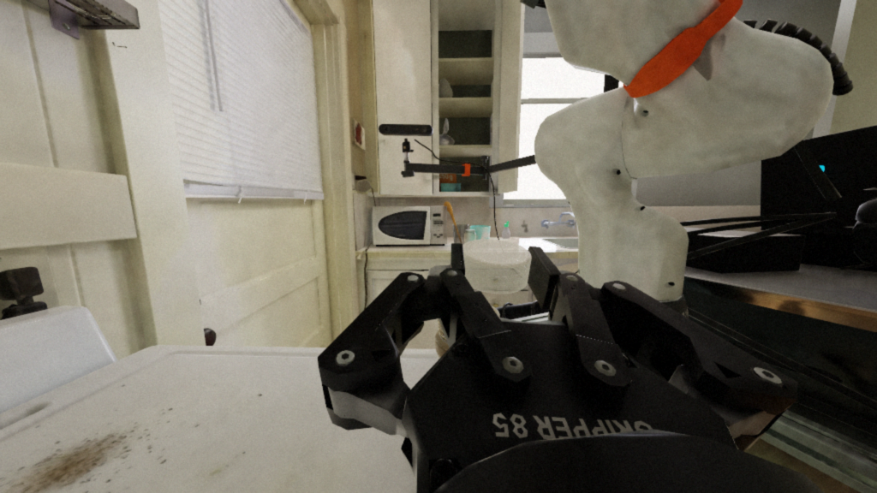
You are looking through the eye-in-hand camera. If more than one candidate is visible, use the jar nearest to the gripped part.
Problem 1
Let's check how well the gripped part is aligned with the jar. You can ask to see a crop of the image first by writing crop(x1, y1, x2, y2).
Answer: crop(380, 190, 580, 390)
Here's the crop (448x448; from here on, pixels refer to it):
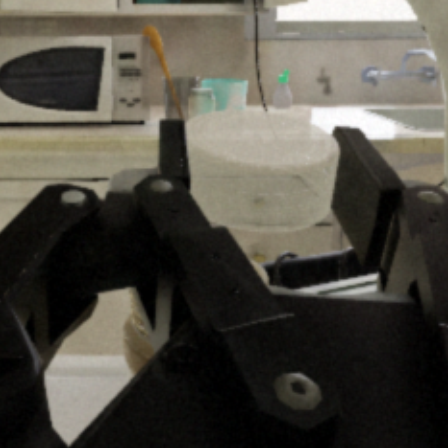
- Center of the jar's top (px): [198, 271]
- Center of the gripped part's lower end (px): [251, 192]
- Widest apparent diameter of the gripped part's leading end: 156 px
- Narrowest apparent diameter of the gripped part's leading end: 69 px
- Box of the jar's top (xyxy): [131, 248, 268, 301]
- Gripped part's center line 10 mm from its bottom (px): [255, 161]
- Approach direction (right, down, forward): [0.02, 0.99, 0.14]
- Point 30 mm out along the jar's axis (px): [197, 170]
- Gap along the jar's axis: 22 mm
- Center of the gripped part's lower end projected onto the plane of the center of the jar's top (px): [251, 265]
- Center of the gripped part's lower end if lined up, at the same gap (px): [198, 196]
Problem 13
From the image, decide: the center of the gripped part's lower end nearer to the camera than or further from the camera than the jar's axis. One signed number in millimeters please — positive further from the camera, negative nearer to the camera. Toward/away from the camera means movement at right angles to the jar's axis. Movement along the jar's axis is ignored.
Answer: 6
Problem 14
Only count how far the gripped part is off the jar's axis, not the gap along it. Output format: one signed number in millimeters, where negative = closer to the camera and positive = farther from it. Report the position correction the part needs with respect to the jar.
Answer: -6
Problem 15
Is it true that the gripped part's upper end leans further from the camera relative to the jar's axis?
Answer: No
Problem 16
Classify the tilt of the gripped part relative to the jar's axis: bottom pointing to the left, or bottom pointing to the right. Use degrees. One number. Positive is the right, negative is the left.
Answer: -5
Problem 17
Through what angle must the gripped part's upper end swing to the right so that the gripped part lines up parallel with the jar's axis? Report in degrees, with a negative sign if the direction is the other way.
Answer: -5
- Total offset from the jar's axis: 16 mm
